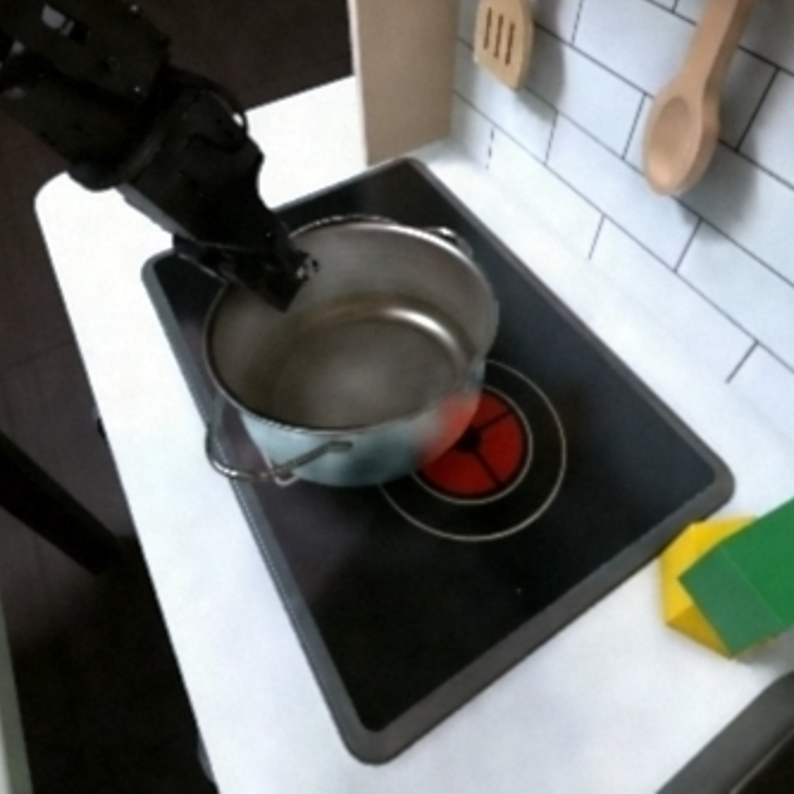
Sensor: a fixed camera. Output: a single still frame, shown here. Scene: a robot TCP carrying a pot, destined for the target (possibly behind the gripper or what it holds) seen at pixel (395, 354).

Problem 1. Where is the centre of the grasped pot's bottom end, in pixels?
(363,388)
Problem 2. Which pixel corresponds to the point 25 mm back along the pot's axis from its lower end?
(357,352)
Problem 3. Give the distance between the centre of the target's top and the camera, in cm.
31.5 cm
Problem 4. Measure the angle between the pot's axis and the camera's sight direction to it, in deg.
39 deg
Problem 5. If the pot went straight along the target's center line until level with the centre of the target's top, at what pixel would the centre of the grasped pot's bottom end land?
(365,400)
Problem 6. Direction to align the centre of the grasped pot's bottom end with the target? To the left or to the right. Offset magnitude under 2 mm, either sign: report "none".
Right
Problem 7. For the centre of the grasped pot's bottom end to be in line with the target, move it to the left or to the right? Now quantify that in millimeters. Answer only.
Right, 16.4 mm
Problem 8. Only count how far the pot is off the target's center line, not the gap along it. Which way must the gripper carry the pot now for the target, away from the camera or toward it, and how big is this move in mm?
Away from the camera, 25.1 mm.
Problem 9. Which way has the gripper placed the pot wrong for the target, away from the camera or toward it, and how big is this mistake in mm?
Toward the camera, 25.1 mm.
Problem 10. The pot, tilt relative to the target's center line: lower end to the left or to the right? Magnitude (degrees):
Right, 3 deg
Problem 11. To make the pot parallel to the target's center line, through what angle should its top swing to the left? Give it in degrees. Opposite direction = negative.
-3
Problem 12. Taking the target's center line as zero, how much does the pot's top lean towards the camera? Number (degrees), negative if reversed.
-8
